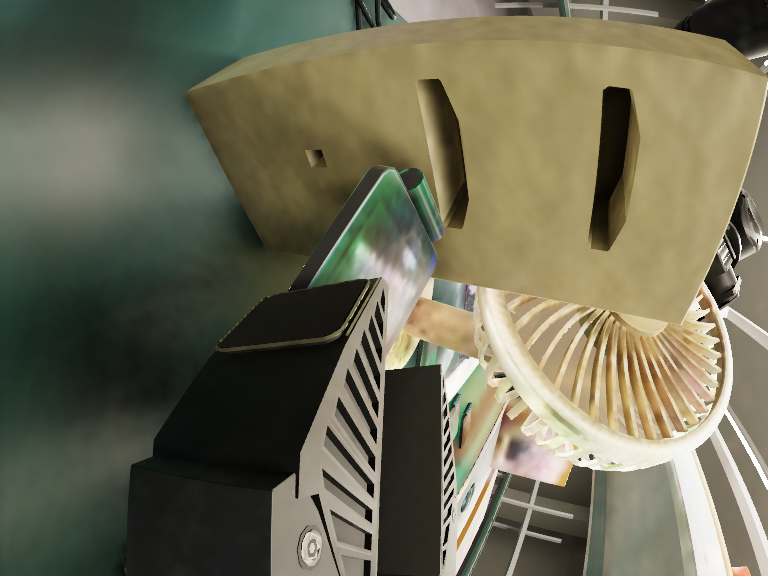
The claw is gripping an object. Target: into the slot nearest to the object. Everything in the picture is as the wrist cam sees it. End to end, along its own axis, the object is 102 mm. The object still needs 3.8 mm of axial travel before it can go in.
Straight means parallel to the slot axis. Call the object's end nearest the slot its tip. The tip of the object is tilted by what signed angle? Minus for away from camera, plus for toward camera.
+18°
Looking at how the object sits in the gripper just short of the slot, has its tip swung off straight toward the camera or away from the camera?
Its tip has swung 18° toward the camera.
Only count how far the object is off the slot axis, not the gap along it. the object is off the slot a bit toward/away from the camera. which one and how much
away, 12.7 mm
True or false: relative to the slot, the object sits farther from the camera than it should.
True
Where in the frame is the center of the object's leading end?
(427, 196)
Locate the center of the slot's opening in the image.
(447, 161)
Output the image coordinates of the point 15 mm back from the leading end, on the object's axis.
(405, 234)
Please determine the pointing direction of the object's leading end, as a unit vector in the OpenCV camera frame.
[0.49, -0.84, 0.25]
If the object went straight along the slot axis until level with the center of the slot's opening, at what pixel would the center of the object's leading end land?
(432, 189)
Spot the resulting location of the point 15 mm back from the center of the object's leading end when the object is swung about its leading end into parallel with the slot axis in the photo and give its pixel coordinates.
(409, 227)
